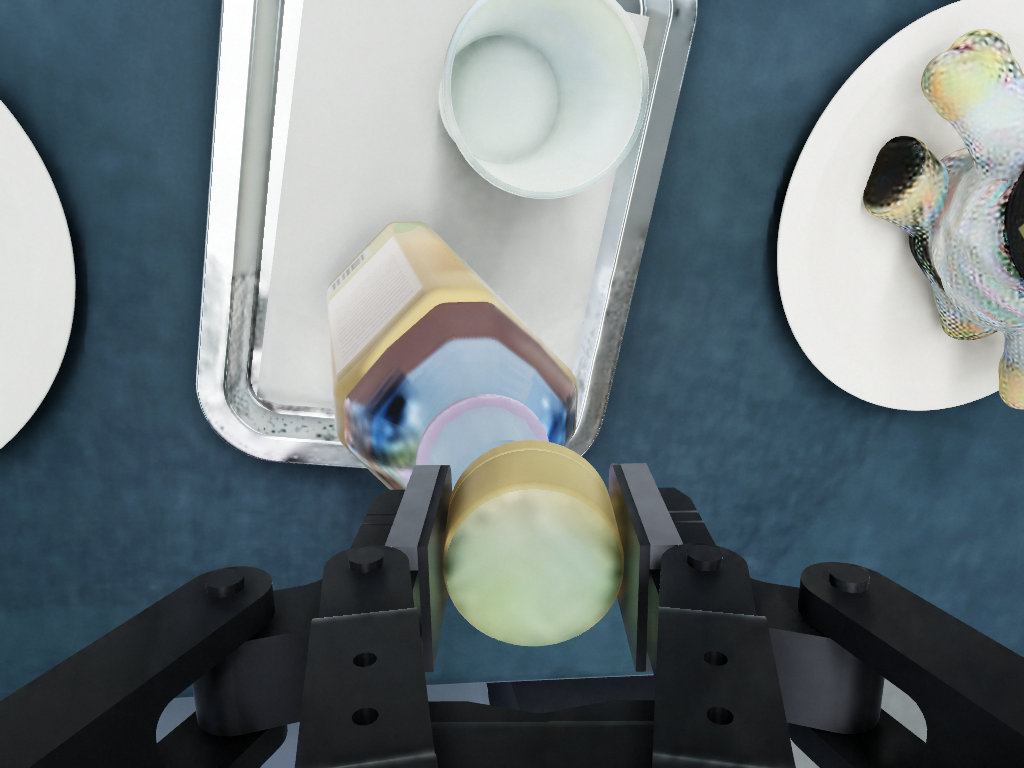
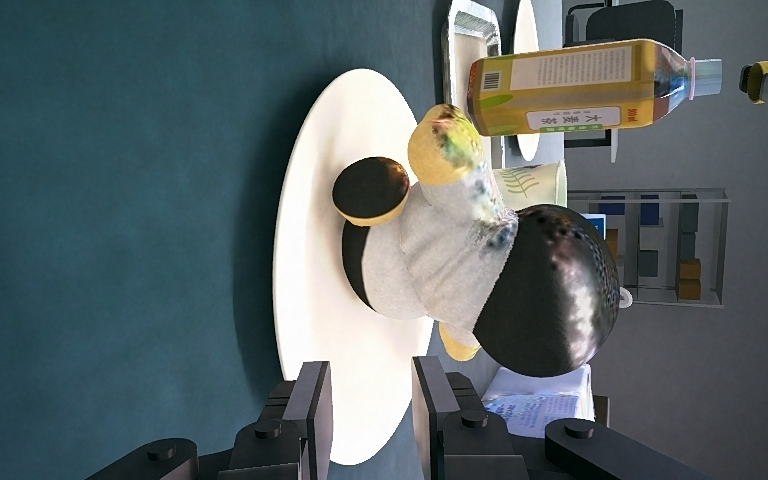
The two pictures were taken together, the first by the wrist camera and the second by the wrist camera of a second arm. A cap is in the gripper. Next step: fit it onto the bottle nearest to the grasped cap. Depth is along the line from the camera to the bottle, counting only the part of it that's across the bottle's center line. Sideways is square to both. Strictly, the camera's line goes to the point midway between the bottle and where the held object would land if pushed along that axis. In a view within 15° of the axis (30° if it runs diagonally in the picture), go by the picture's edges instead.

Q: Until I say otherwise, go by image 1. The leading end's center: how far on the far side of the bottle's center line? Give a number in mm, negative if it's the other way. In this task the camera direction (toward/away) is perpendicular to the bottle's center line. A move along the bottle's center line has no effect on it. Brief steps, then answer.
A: Image 1: leading end at [529, 515], bottle at [501, 494]
Image 2: leading end at [755, 83], bottle at [719, 76]
Let g be the gap along the axis, d the offset away from image 1's camera, and s the offset to the right in image 1
s ≈ 3.5 mm
In image 1 it looks 6.1 mm out along the axis: 0.48 g + 0.88 d - 0.02 s = 6.1
In image 2 it looks 24.9 mm out along the axis: 0.99 g + 0.06 d + 0.09 s = 24.9
Solving: g = 25.2 mm, d = -6.8 mm
=> -6.8

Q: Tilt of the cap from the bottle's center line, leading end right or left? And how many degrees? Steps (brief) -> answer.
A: Leading end at [529, 515]
20 mm back along its center line: [532, 567]
If it were straight, that would be at [557, 569]
The difference has a component of 21.7 px left
At about 5.8 px/mm, that's 21.7 / 5.8 = 3.7 mm
Its rear end leans asin(3.7 / 20) = 11° that way, so its leading end points right
=> 11 degrees right

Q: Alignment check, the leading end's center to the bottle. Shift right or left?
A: left

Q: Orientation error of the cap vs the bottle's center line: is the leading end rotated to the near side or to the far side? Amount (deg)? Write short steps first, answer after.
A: Leading end at [529, 515]
20 mm back along its center line: [532, 567]
If it were straight, that would be at [557, 569]
The difference has a component of 11.0 px to the near side
At about 4.88 px/mm, that's 11.0 / 4.88 = 2.3 mm
Its rear end leans asin(2.3 / 20) = 7° that way, so its leading end points to the far side
=> 7 degrees to the far side
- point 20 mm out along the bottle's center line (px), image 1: [521, 537]
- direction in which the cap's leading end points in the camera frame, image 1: [0.00, -0.29, 0.96]
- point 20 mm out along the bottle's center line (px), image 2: [748, 73]
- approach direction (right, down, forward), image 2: [-0.92, -0.02, 0.39]
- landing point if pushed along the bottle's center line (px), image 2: [719, 85]
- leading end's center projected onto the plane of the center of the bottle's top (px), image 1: [503, 464]
